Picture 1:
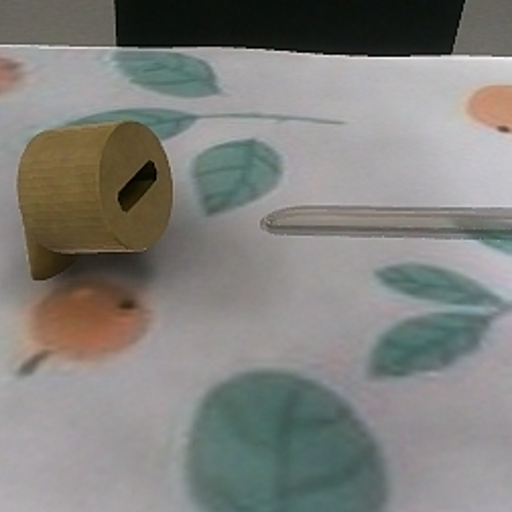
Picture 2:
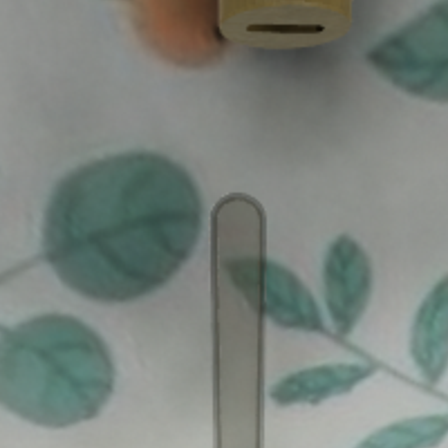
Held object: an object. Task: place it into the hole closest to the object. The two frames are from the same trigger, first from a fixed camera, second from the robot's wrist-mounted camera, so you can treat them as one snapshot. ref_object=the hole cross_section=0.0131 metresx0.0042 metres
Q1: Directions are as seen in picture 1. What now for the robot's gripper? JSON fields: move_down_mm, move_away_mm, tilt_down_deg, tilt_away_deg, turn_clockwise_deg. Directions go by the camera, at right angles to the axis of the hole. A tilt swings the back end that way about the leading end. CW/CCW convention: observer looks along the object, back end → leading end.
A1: {"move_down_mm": -6.5, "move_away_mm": 5.3, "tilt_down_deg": -4, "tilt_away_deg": -2, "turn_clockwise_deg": -14}
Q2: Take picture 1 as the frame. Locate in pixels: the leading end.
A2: [263, 219]
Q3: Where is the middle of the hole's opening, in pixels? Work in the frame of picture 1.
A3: [138, 186]
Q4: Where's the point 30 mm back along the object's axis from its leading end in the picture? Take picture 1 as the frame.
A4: [465, 227]
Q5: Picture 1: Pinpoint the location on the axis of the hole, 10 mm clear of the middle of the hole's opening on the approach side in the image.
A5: [187, 182]
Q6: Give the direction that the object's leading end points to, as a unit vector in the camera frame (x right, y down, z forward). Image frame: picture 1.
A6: [-0.89, -0.09, 0.44]
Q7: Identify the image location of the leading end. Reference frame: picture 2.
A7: [238, 192]
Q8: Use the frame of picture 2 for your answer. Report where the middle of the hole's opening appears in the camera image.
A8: [285, 28]
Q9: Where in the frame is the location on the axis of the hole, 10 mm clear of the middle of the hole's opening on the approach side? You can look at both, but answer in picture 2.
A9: [284, 91]
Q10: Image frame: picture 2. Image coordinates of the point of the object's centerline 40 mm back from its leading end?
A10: [237, 412]
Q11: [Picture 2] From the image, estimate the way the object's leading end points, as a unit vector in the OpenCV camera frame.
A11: [0.00, -0.97, -0.24]
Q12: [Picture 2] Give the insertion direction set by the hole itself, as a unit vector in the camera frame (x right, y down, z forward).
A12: [-0.01, -0.99, -0.16]
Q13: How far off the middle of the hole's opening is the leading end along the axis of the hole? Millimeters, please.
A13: 26 mm
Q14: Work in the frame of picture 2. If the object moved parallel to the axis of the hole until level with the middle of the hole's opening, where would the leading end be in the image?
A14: [237, 33]
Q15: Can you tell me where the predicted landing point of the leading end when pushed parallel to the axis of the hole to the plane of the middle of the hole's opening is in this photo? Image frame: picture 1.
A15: [123, 225]
